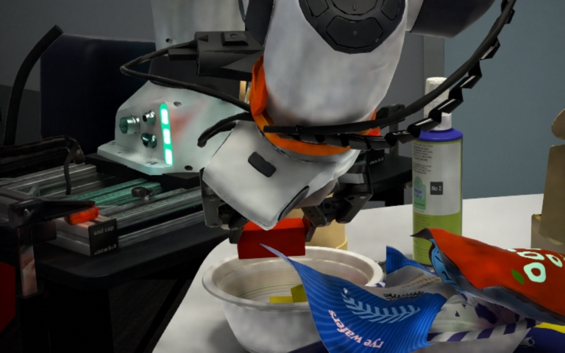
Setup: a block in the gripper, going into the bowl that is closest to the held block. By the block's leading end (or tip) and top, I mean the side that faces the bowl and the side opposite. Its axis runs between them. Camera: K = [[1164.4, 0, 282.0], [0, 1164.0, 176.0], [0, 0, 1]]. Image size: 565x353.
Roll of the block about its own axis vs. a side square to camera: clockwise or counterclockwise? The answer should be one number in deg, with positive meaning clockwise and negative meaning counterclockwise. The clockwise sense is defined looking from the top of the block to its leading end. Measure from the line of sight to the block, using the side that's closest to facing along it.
-4
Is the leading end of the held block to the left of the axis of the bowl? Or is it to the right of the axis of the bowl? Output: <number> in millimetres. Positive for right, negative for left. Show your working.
Leading end at (270,252), bowl at (292,273)
Gap along the axis ≈ 10.2 mm
Pushed straight in, it lands at (271,263)
Its miss has a component of 20.9 px left
Scale that way ≈ 1.14 px/mm
Offset = 20.9 / 1.14 = 18.3 mm
=> -18.3
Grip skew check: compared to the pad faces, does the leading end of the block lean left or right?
Right
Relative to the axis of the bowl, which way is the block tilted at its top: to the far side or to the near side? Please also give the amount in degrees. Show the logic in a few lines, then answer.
If it were straight, the block would be seen about 72° from end-on
It's seen about 71° from end-on
Its top leans 72 - 71 = 1° to the near side, so its leading end points to the far side
=> 1° to the near side
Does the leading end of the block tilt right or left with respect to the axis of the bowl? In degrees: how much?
0°
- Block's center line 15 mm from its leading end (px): (270,236)
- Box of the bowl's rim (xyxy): [213, 248, 372, 302]
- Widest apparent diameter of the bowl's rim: 159 px
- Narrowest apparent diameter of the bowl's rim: 53 px
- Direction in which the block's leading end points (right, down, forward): [0.03, 0.97, 0.26]
